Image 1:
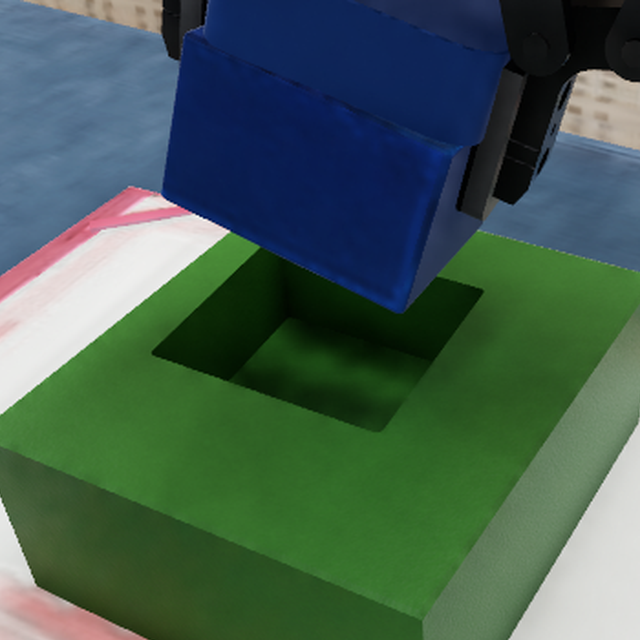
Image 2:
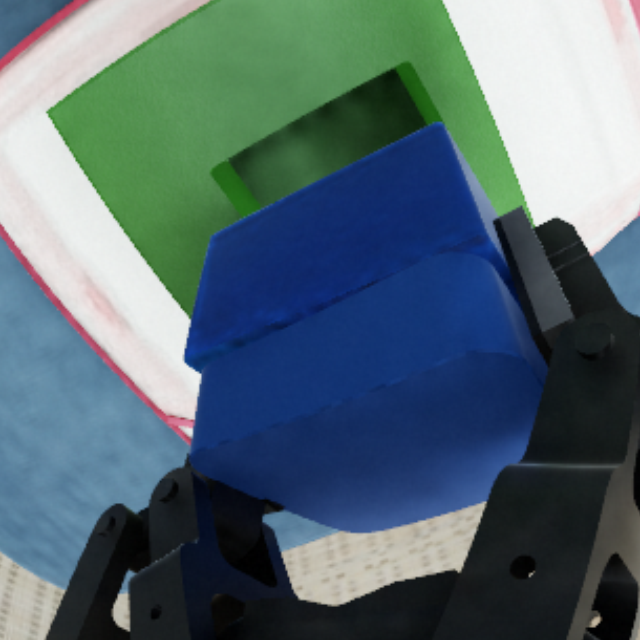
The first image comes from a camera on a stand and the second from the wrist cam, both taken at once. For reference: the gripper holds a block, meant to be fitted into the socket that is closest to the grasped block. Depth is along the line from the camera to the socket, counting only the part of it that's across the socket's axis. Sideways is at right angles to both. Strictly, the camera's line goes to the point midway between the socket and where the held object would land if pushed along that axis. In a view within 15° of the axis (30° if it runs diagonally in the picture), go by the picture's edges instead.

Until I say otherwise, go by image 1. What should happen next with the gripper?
Swing the block's back end 18 deg to the left and 2 deg nearer to the camera, pivoting on its leading end. Twist it 3 deg clockwise, as seen from its back end. Move the block 0.50 cm to the left and 0.22 cm nearer to the camera. Then slide it straight in.
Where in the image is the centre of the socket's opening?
(322, 320)
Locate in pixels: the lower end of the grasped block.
(331, 213)
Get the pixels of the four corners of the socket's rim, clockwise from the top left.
(137, 350), (278, 231), (498, 293), (377, 433)
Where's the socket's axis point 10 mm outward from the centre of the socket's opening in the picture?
(318, 288)
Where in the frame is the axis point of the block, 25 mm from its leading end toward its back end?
(355, 115)
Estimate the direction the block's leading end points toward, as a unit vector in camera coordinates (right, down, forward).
[-0.27, 0.76, 0.58]
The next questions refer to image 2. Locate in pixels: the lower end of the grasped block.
(380, 256)
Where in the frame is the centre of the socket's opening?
(362, 198)
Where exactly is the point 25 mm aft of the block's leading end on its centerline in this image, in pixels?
(390, 333)
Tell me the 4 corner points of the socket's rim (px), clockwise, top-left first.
(209, 169), (420, 54), (495, 223), (313, 324)
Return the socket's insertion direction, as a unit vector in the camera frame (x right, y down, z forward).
[-0.21, -0.35, 0.91]
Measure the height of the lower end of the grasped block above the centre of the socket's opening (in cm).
2.95
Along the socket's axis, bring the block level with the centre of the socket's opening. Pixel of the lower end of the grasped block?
(361, 215)
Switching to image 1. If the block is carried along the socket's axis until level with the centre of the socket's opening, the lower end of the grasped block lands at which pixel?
(341, 314)
